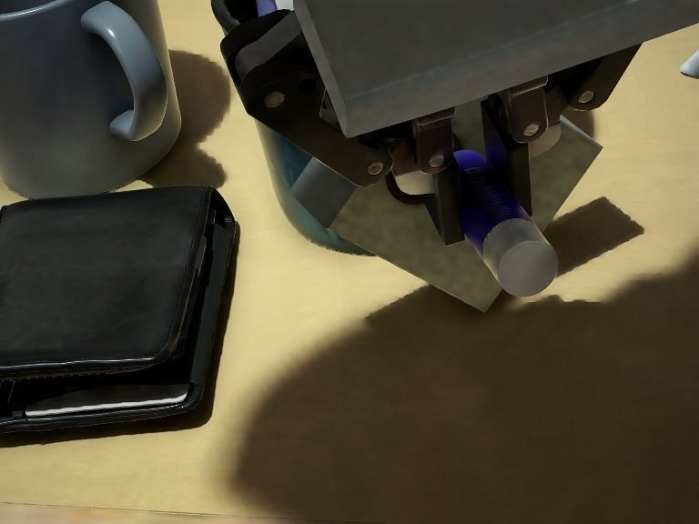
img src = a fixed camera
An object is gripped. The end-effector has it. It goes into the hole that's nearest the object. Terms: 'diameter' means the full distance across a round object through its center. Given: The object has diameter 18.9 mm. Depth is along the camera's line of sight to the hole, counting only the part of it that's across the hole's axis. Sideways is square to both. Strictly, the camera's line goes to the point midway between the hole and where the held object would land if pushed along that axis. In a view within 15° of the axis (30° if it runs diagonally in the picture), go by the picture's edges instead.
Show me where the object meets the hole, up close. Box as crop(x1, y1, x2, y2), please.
crop(370, 20, 670, 320)
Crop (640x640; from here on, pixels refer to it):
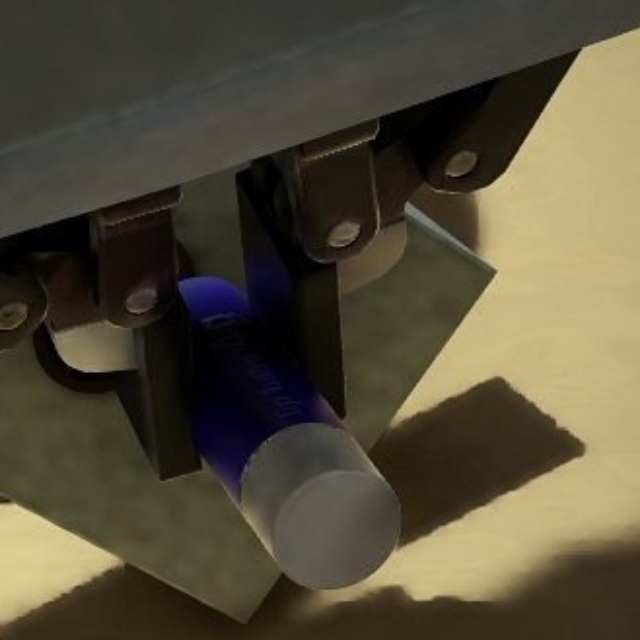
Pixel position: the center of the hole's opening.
[114, 309]
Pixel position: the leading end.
[194, 333]
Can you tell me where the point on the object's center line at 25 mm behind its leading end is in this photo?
[245, 403]
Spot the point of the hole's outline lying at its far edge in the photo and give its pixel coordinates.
[161, 349]
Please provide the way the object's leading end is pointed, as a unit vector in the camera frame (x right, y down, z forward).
[-0.25, -0.44, 0.86]
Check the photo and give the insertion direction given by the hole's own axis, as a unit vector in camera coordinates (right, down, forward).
[-0.47, -0.47, 0.75]
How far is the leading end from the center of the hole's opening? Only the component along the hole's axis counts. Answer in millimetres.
6 mm
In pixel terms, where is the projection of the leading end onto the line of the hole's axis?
[135, 327]
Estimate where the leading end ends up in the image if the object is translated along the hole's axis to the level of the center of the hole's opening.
[174, 316]
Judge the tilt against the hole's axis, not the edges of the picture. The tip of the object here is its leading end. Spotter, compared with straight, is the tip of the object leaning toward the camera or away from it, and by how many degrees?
Away from the camera, 13°
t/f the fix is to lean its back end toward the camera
false
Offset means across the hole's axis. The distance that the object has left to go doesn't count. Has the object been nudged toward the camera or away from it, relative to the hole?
Away from it
